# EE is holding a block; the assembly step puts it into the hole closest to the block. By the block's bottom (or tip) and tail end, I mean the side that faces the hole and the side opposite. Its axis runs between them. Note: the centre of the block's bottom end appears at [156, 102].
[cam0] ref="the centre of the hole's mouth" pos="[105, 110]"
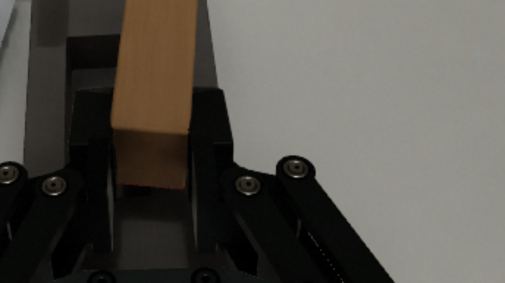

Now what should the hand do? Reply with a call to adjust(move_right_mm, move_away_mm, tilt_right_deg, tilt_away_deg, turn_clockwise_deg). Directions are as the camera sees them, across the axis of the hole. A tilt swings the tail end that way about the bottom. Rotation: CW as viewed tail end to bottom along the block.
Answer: adjust(-13.4, 6.6, -1, 2, -8)

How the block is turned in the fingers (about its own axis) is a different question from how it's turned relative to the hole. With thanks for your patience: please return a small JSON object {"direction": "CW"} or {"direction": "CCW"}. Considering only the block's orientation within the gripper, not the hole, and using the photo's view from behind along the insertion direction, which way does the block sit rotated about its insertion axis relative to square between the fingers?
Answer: {"direction": "CW"}

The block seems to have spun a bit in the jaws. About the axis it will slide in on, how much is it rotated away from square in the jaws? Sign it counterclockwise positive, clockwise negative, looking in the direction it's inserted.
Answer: -6°

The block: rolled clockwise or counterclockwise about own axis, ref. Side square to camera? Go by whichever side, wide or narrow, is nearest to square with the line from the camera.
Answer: clockwise
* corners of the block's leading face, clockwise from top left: [131, 26], [193, 31], [184, 190], [112, 183]
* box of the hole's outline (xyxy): [63, 32, 151, 200]
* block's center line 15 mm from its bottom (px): [156, 72]
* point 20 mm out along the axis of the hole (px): [100, 70]
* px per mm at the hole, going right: 3.7
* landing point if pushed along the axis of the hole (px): [156, 128]
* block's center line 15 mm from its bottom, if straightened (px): [155, 70]
